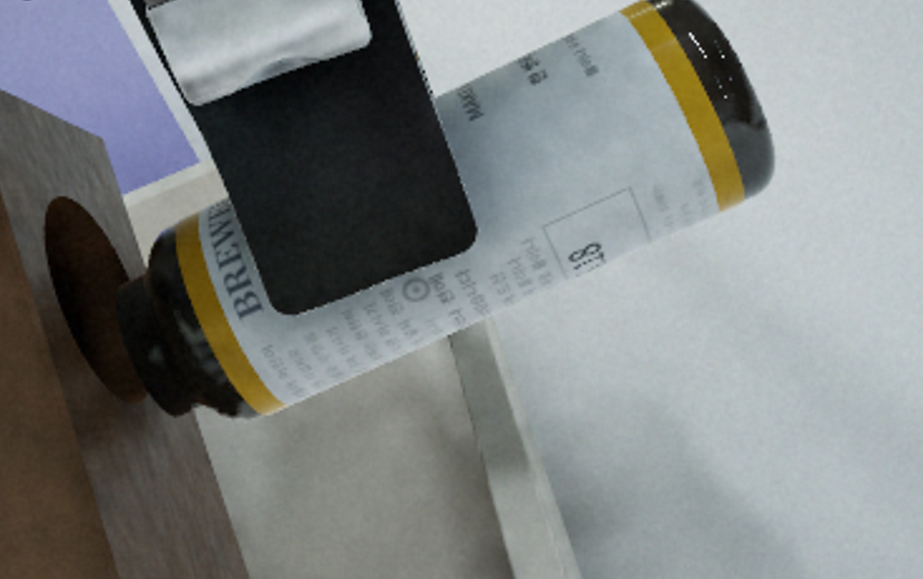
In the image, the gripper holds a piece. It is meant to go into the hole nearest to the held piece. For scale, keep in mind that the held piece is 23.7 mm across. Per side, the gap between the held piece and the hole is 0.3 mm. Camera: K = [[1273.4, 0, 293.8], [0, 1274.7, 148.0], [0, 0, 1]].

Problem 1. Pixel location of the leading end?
(151, 349)
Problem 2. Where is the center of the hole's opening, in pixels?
(100, 298)
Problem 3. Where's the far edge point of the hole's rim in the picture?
(132, 288)
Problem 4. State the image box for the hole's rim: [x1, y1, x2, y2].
[44, 196, 151, 403]
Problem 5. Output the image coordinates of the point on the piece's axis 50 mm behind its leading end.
(563, 159)
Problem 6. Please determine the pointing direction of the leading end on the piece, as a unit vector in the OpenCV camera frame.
[-0.89, 0.43, 0.14]
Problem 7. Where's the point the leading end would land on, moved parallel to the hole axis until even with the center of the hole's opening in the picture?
(132, 357)
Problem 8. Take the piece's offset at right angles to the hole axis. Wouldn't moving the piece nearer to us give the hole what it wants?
Yes
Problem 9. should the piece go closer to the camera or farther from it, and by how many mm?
closer to the camera, 3 mm
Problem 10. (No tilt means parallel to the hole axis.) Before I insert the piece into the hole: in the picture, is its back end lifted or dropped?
Lifted
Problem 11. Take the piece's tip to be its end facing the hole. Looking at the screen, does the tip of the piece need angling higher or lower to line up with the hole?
Higher
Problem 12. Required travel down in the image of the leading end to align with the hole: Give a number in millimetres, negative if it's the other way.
-7
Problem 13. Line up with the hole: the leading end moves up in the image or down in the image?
up
